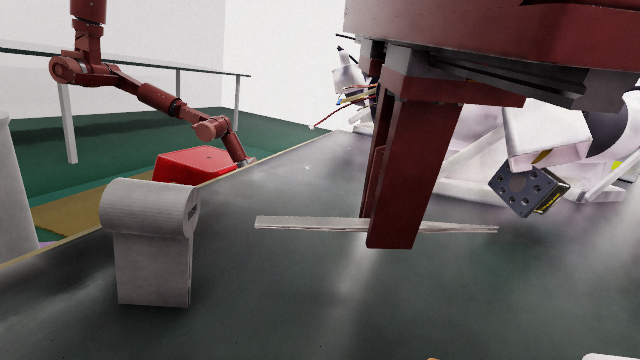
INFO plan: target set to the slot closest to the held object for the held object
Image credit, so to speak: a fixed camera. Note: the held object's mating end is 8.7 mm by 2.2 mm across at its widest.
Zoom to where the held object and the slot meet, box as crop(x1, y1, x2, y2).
crop(180, 160, 350, 330)
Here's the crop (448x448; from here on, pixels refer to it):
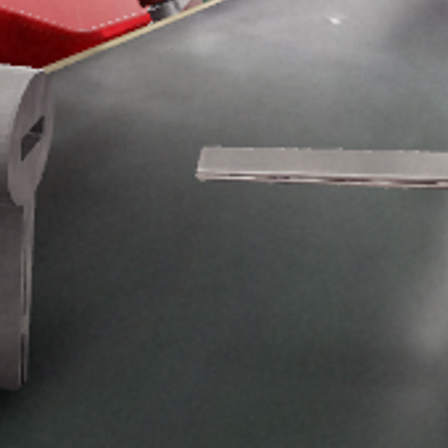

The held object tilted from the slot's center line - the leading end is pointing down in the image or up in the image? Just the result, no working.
down

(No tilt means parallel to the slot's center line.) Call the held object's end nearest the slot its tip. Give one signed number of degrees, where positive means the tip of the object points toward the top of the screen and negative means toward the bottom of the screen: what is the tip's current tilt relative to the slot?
-4

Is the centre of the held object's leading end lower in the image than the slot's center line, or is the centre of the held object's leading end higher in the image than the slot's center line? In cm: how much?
0.14 cm lower

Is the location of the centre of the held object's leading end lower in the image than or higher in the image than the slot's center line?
lower

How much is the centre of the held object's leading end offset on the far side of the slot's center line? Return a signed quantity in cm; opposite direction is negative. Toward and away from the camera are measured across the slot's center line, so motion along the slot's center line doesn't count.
0.14

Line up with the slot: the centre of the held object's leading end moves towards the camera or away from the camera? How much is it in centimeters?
0.14 cm towards

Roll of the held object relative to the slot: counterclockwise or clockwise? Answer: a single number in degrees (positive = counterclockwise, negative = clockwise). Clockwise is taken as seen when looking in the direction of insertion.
8

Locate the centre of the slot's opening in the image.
[32, 137]

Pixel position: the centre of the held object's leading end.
[199, 162]

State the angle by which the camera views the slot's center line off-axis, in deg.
74

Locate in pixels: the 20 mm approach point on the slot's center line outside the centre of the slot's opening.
[149, 149]

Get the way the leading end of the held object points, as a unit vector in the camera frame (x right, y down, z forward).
[-0.99, -0.05, -0.10]

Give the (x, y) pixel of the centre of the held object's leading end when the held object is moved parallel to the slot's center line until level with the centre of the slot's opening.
[33, 145]

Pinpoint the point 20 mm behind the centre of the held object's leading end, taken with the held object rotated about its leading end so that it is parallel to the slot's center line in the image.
[309, 174]
